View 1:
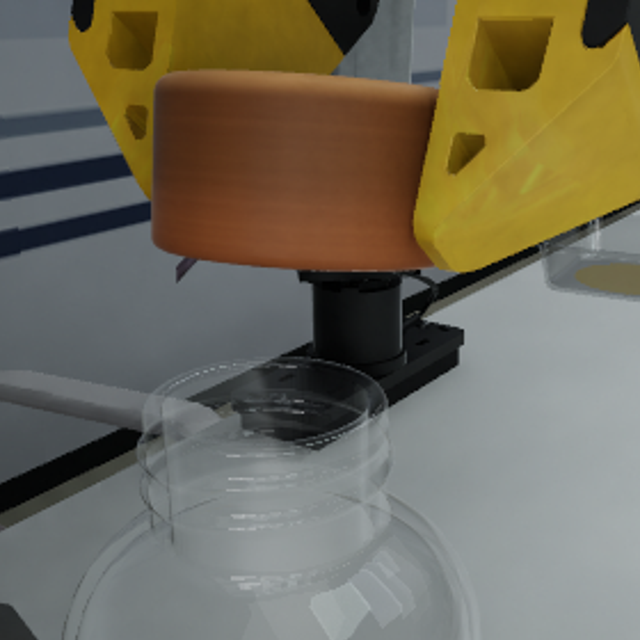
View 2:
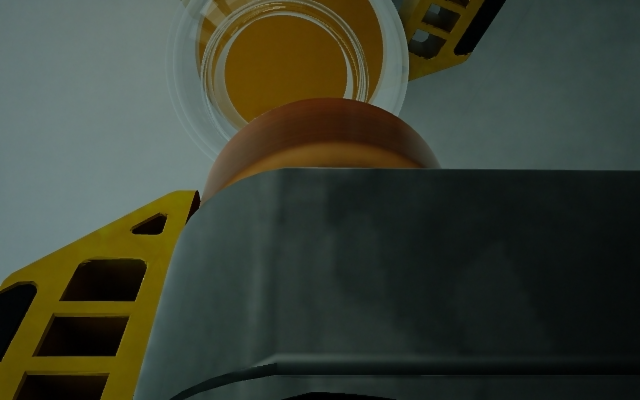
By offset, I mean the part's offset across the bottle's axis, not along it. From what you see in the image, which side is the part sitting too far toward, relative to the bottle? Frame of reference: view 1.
The right

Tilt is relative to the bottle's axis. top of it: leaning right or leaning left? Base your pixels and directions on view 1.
right

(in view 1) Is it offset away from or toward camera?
Away

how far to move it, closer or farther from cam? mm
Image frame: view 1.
closer, 23.9 mm

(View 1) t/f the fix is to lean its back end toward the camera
true
